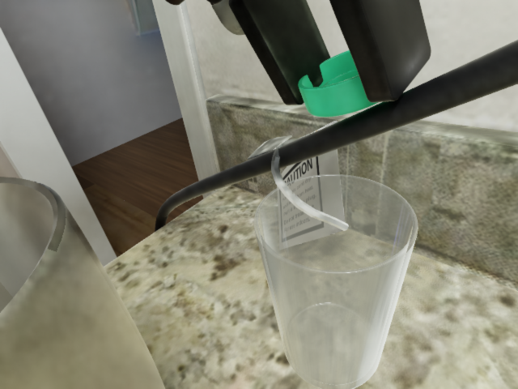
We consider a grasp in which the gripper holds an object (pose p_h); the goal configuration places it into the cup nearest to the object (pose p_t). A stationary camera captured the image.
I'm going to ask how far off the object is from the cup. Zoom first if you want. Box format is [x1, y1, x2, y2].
[200, 10, 500, 310]
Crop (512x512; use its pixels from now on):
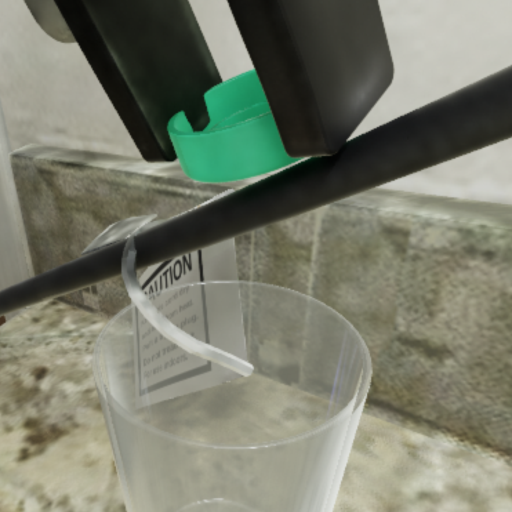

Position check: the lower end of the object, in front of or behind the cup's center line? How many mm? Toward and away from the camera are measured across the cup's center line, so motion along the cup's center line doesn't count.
15.8 mm behind

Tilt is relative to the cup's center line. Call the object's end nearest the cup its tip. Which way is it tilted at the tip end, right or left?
right

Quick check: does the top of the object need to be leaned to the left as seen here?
No.

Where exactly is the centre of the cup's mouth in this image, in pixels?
[224, 347]

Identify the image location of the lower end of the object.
[262, 142]

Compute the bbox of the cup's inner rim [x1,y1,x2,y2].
[99, 282, 361, 442]

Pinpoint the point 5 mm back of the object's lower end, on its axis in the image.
[255, 116]

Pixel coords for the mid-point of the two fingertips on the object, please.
[257, 131]

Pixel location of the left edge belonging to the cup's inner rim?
[101, 342]

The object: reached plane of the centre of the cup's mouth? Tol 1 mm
No

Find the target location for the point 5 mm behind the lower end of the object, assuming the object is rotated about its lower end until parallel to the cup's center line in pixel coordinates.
[263, 114]

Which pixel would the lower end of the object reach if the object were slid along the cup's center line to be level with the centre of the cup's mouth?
[255, 304]
